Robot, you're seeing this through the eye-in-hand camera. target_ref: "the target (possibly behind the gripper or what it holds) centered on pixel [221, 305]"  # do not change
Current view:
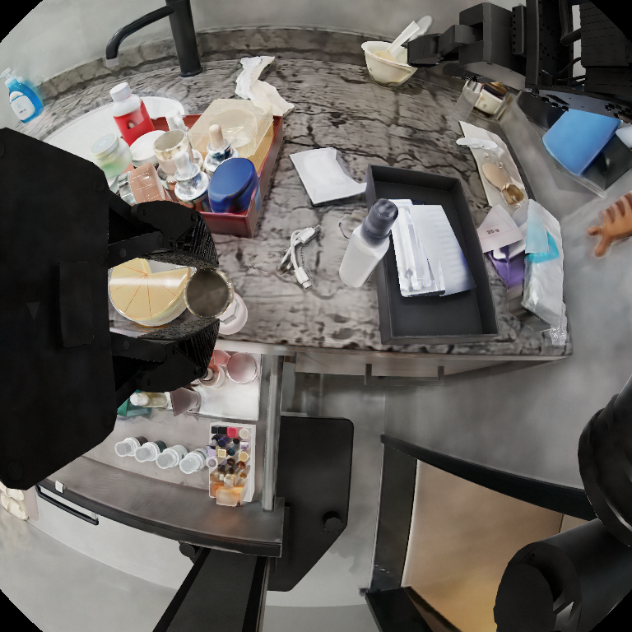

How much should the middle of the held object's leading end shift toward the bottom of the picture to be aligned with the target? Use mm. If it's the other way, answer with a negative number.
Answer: -1

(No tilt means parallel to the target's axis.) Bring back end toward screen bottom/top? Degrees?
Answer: Toward screen top, 21°

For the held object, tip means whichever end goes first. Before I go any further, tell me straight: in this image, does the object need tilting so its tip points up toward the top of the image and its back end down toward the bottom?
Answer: No
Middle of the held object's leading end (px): [211, 293]
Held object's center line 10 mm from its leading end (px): [207, 293]
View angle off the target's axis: 23 degrees
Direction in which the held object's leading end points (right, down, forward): [-0.12, -0.09, 0.99]
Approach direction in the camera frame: [-0.08, 0.28, 0.96]
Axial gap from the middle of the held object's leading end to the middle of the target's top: 30 mm
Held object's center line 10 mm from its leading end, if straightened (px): [207, 288]
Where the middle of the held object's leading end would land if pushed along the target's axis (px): [220, 306]
